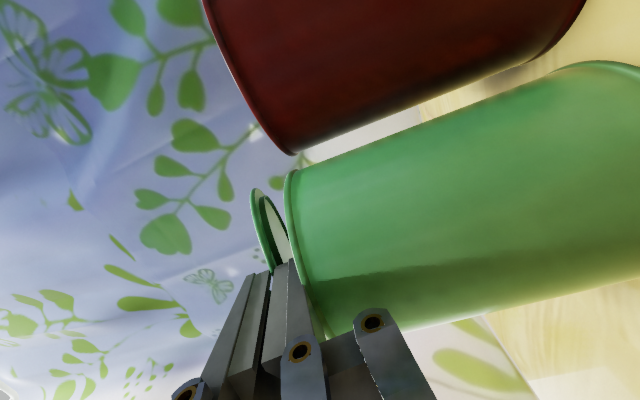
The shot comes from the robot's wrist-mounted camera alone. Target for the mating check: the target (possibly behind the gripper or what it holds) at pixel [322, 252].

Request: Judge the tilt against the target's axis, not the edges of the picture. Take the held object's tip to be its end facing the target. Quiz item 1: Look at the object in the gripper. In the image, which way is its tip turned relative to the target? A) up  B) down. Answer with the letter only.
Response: A
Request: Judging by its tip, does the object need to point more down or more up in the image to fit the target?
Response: down
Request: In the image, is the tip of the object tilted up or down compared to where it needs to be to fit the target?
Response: up
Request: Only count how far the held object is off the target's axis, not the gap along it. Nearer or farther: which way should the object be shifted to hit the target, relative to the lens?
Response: Nearer
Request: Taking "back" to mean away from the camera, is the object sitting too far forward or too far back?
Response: too far back
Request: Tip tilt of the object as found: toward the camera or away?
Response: As found, the tip is tilted 13° away from the camera.
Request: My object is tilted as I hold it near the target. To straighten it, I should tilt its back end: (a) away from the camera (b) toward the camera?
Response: a
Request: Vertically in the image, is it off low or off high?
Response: High
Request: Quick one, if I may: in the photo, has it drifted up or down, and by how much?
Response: Up, 9.2 mm
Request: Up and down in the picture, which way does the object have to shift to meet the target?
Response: Down
